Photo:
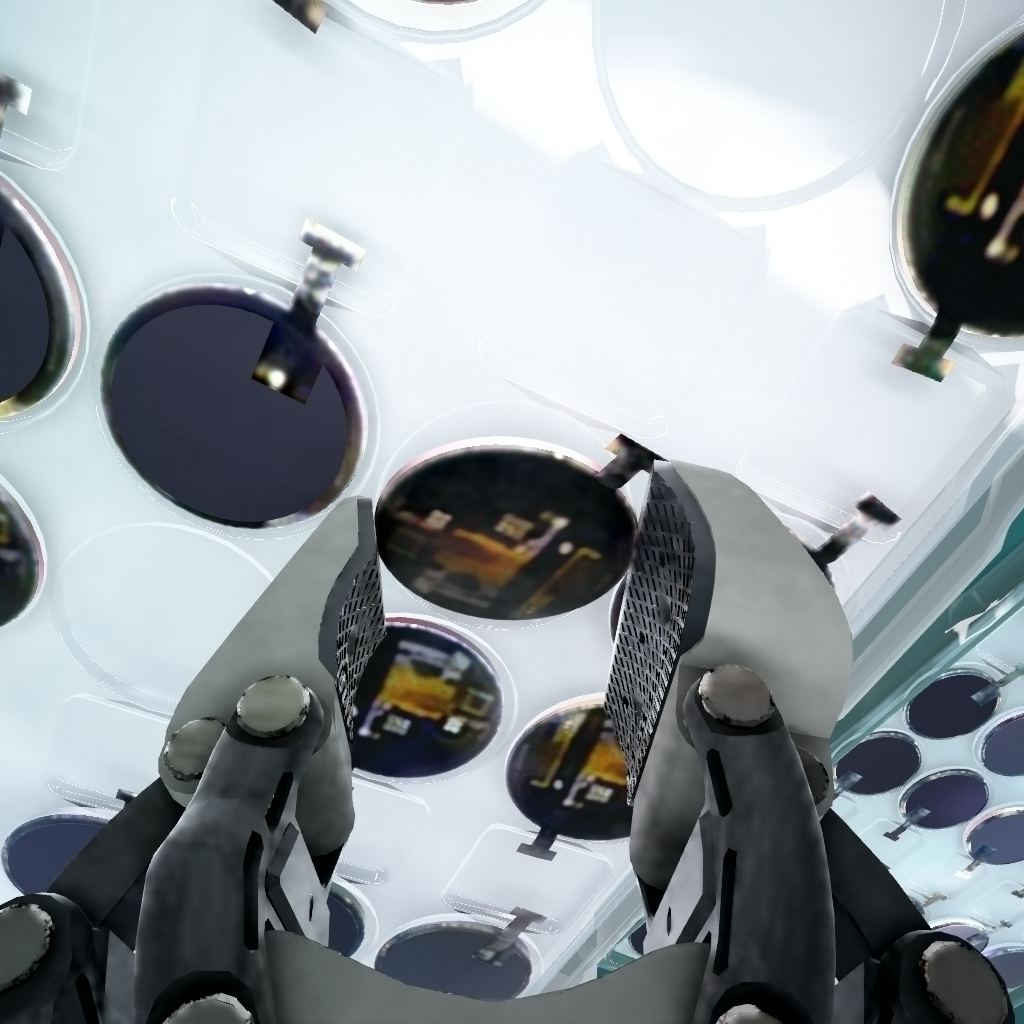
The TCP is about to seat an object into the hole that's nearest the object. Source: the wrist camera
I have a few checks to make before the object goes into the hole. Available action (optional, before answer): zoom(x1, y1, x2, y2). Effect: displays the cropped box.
zoom(260, 220, 780, 740)
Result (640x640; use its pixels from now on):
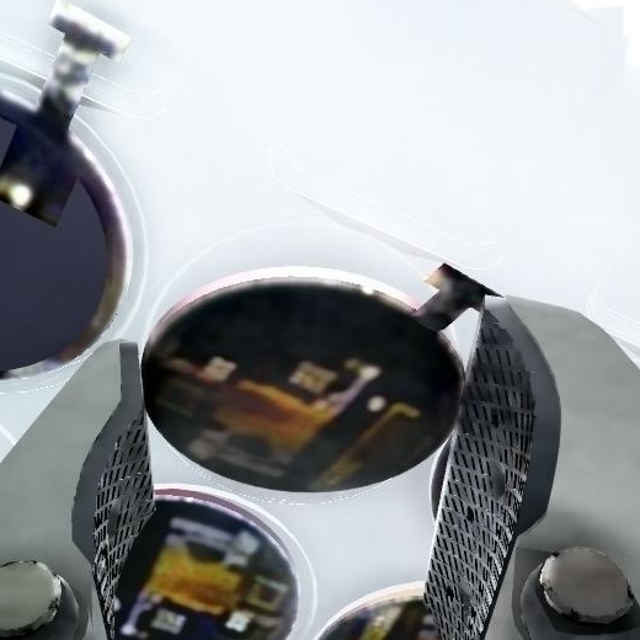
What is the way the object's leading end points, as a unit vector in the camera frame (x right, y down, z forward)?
[0.04, -0.73, 0.68]
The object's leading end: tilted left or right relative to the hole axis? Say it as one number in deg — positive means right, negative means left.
1
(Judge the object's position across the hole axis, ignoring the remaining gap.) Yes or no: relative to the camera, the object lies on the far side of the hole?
No
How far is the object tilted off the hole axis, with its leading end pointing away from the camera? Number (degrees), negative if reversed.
-18
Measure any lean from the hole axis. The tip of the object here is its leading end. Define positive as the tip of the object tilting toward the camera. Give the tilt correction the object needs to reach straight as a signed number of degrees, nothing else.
-18
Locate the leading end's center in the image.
[302, 384]
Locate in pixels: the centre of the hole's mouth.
[301, 371]
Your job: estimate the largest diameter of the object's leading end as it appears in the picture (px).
323
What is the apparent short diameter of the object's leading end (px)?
214
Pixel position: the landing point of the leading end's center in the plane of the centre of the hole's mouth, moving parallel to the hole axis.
[303, 353]
